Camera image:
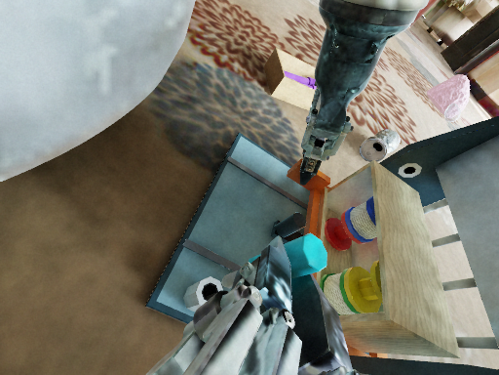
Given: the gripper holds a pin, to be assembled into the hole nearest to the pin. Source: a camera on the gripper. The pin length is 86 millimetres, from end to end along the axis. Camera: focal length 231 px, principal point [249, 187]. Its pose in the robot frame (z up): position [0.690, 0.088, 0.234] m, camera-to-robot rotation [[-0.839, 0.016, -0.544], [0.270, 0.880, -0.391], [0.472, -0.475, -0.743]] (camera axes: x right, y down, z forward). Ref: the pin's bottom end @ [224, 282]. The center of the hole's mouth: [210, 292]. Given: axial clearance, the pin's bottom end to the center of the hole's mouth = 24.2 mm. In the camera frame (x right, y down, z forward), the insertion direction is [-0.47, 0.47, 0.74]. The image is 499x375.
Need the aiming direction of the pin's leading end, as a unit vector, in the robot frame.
[0.12, -0.02, -0.99]
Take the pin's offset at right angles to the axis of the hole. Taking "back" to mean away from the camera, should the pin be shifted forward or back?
forward
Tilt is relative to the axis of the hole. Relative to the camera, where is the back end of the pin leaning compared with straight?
Away from the camera
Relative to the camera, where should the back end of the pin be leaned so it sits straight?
Toward the camera
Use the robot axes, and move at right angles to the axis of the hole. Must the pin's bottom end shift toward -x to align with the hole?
no
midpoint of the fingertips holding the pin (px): [287, 249]
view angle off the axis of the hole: 21 degrees
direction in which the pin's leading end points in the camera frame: [-0.57, 0.45, 0.68]
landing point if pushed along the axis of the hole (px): [212, 287]
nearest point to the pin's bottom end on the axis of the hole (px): [221, 287]
